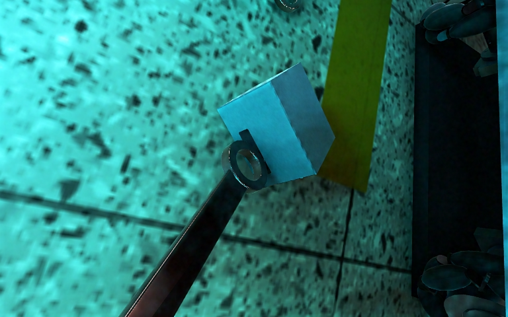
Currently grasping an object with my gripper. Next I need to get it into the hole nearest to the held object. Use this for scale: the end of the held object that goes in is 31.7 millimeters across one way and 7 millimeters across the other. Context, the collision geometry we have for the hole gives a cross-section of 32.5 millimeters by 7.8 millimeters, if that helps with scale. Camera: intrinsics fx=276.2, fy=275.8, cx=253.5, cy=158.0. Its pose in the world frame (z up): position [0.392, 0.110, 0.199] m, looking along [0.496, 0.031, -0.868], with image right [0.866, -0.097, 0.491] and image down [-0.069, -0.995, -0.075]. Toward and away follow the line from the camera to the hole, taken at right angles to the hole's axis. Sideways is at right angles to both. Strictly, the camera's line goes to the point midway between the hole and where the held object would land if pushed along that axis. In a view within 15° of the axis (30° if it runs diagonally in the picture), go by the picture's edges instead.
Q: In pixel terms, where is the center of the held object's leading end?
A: (254, 153)
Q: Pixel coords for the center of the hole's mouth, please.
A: (255, 152)
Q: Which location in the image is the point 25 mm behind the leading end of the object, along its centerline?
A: (239, 175)
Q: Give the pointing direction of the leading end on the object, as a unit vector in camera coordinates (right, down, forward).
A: [0.33, -0.52, 0.79]
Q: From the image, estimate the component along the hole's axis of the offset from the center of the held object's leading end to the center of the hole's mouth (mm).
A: 1.0
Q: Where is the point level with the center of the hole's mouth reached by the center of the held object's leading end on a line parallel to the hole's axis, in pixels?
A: (255, 152)
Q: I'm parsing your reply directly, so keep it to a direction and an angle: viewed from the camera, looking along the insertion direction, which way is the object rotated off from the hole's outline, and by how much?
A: counterclockwise 8.6°
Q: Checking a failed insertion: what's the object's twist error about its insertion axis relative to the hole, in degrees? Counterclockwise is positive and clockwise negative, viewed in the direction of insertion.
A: 8.6°
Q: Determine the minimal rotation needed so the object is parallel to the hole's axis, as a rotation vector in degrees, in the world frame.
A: [-1, -4, -5]
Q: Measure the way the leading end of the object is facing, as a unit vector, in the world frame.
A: [0.71, 0.51, -0.48]
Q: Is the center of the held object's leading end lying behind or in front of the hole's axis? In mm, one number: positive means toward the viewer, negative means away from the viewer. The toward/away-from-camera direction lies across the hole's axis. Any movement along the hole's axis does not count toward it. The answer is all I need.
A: +0.3
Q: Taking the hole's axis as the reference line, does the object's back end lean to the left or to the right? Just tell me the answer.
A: Right
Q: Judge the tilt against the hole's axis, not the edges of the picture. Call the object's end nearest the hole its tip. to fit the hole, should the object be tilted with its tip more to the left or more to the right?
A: right
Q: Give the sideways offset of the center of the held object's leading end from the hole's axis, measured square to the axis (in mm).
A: 0.5
